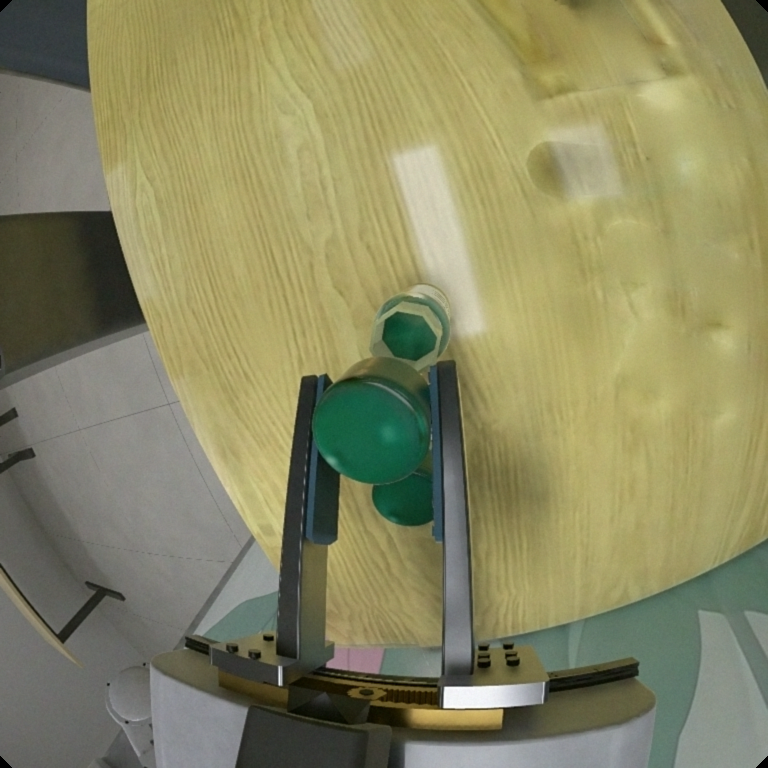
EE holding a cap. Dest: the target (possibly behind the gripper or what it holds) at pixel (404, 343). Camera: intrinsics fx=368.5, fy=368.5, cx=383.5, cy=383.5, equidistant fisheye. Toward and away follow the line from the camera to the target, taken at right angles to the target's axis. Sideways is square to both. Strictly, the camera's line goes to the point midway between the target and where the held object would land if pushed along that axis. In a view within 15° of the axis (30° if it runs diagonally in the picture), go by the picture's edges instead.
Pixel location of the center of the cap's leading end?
(383, 405)

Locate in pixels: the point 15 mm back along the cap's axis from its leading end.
(374, 424)

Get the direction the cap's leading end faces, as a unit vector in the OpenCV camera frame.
[0.18, -0.33, 0.93]

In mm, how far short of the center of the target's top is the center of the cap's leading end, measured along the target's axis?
25.2 mm

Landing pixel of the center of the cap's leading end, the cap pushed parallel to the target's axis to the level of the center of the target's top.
(394, 380)

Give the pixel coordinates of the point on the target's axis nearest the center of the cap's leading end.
(395, 360)

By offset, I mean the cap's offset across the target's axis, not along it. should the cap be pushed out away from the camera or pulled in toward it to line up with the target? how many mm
pulled in toward the camera, 16.0 mm

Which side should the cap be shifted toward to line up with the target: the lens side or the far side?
the lens side
